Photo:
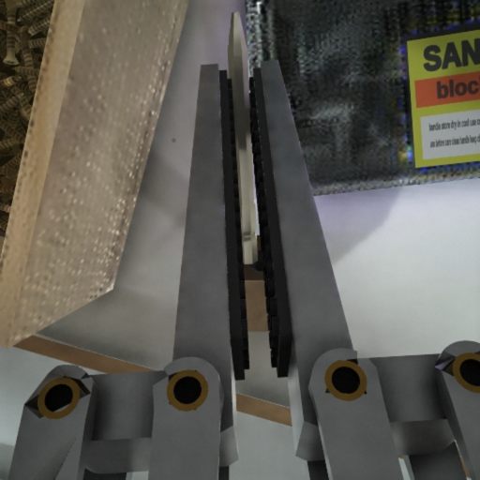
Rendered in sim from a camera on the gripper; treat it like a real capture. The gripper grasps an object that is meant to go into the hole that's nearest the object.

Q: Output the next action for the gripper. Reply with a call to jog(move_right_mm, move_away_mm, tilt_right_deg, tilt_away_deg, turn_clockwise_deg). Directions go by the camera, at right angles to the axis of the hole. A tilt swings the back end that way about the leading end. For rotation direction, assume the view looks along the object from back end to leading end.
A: jog(4.9, 0.6, 6, -14, 0)
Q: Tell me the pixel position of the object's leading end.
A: (248, 259)
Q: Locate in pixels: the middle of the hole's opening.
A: (263, 260)
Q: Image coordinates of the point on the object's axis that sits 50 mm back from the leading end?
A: (240, 104)
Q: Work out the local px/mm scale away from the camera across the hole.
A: 2.2
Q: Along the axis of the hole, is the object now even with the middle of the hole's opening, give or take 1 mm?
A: Yes
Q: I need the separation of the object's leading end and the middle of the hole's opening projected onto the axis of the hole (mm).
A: 0.8 mm
